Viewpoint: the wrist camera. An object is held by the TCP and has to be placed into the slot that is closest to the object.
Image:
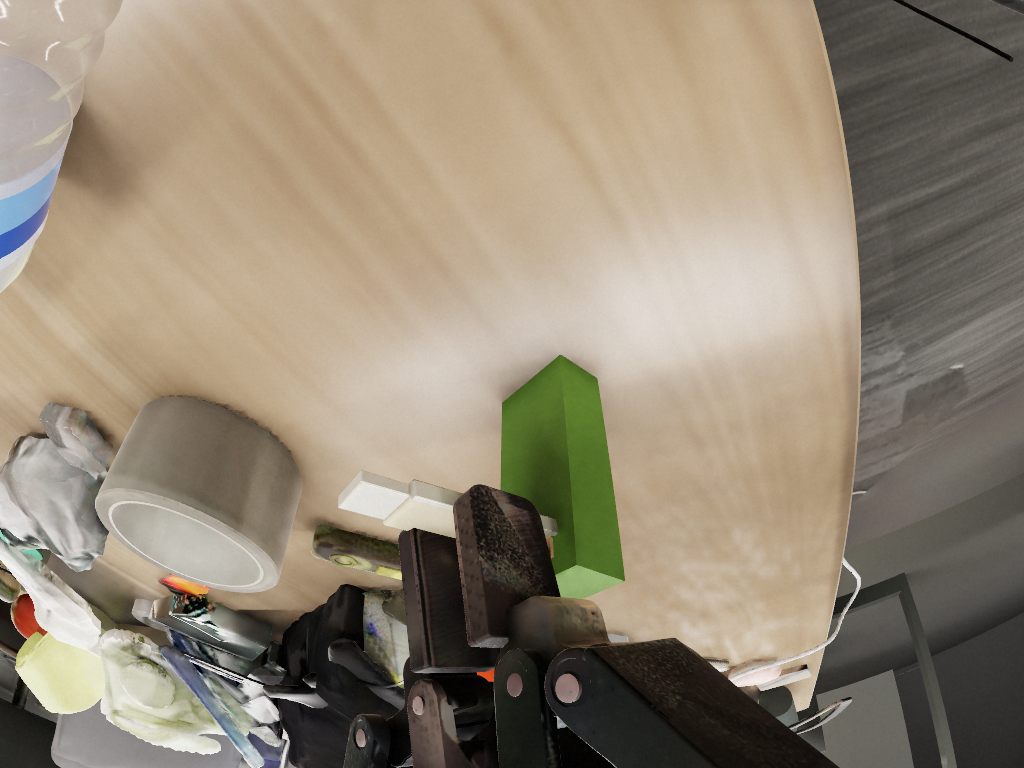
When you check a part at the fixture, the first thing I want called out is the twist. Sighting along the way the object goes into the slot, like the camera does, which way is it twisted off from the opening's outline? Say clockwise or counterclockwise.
counterclockwise
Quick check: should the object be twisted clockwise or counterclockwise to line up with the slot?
clockwise
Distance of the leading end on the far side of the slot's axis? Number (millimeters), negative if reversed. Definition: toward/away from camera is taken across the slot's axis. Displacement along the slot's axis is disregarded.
-0.9
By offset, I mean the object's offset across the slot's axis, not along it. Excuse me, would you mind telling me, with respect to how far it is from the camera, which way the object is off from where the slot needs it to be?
Too near the camera
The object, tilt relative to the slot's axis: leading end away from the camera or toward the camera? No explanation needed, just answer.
away
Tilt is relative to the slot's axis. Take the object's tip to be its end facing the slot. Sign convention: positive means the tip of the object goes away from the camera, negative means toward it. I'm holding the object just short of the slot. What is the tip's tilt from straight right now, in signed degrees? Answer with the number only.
5
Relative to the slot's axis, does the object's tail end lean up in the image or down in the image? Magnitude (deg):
down, 7°
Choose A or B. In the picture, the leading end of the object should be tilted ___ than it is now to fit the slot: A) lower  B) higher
A
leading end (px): [538, 538]
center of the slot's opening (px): [529, 557]
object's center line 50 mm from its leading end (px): [371, 496]
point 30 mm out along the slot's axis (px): [436, 523]
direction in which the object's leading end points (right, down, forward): [0.76, 0.34, 0.56]
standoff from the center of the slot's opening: 0.3 mm
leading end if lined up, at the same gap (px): [529, 557]
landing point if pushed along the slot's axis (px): [539, 538]
